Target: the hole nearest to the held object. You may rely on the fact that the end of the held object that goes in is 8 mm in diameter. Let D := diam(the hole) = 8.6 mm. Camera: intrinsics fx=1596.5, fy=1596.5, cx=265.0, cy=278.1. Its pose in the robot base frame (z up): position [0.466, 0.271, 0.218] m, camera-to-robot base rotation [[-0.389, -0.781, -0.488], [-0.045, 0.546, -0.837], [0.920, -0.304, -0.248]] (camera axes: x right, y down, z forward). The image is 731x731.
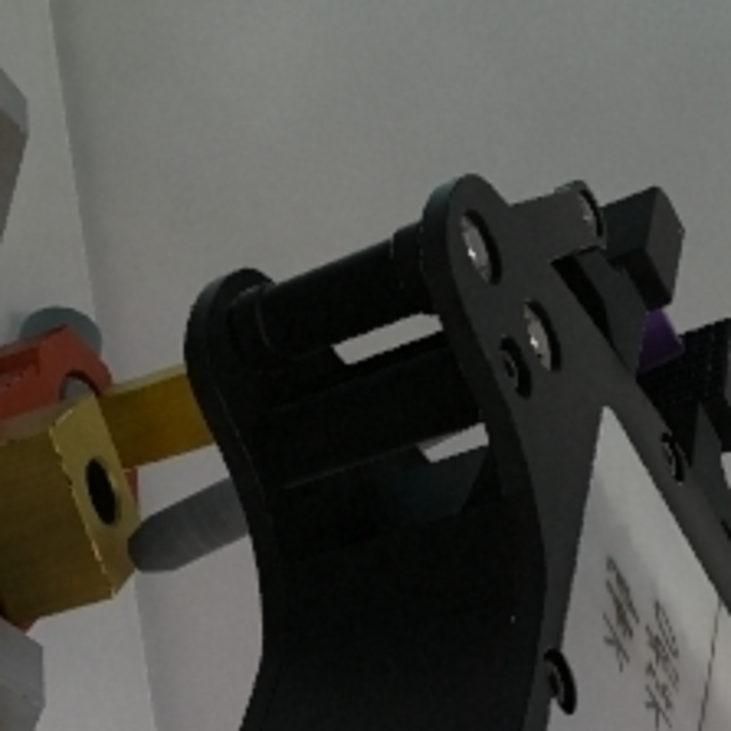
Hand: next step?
Tilt the held object's rear end 9° toward the bottom of the picture, pivoting on its leading end. Shift the held object 9.4 mm toward the top of the picture. Then slide it straight in.
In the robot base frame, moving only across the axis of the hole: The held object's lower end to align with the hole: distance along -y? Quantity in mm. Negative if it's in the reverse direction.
5.5
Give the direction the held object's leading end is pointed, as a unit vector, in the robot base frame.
[-0.13, 0.09, -0.99]
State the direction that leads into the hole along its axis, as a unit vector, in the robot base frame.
[0.00, 0.00, -1.00]
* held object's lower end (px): (135, 555)
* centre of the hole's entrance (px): (103, 491)
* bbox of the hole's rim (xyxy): [88, 459, 118, 524]
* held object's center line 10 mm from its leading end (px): (199, 524)
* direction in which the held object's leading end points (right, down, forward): [-0.86, 0.45, 0.23]
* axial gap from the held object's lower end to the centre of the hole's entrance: 1.9 mm
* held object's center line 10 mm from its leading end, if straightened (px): (203, 536)
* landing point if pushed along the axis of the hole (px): (122, 559)
